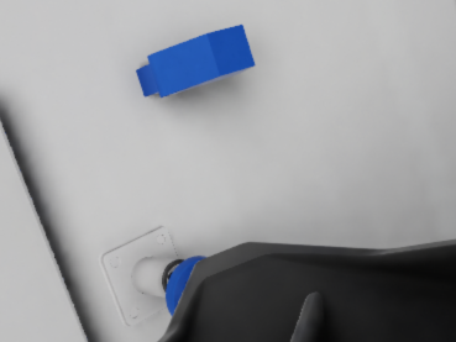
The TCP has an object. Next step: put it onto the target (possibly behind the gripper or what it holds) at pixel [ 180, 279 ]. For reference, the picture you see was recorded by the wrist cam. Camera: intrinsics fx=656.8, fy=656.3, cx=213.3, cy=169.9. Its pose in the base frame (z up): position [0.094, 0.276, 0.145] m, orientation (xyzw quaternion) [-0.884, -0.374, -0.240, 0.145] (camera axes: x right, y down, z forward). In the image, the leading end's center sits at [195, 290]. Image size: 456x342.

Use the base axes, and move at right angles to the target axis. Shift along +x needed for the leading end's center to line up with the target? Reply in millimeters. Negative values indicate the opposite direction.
-2.2
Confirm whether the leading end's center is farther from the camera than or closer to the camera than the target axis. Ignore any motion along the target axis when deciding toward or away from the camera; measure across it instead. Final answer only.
farther
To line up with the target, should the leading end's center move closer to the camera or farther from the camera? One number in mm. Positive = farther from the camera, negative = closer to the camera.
-1.4
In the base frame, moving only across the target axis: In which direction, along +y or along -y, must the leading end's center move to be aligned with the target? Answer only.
+y
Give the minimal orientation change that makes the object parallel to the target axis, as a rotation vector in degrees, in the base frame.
[-4, -6, 0]
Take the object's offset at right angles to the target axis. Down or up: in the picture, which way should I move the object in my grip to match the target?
up
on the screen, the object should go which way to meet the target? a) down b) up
b
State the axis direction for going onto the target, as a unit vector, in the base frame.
[0.00, 0.00, -1.00]
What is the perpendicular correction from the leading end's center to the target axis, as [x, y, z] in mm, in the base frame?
[-2.2, 0.7, 0.0]
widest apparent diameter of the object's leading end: 73 px
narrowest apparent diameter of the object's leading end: 59 px
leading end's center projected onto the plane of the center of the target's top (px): [185, 289]
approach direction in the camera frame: [-0.53, 0.08, 0.84]
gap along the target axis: 4.2 mm
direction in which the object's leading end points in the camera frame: [-0.55, -0.04, 0.83]
